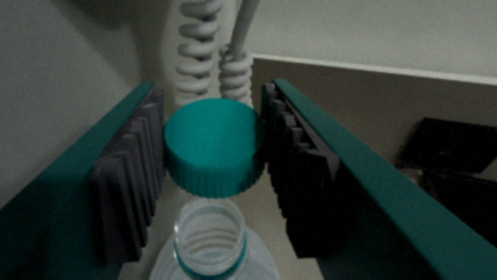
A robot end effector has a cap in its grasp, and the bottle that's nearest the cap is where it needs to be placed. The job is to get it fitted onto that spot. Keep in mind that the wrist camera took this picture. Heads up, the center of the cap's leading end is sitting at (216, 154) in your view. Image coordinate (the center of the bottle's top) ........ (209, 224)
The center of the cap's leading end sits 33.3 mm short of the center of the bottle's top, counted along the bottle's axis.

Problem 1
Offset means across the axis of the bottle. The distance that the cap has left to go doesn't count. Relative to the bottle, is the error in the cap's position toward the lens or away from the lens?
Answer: Away from the lens
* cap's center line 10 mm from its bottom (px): (215, 131)
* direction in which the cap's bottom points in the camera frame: [0.00, 0.78, 0.62]
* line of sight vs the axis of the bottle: 28°
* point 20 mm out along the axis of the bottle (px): (206, 193)
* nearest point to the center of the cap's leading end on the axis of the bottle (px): (204, 167)
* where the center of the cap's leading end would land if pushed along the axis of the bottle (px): (218, 211)
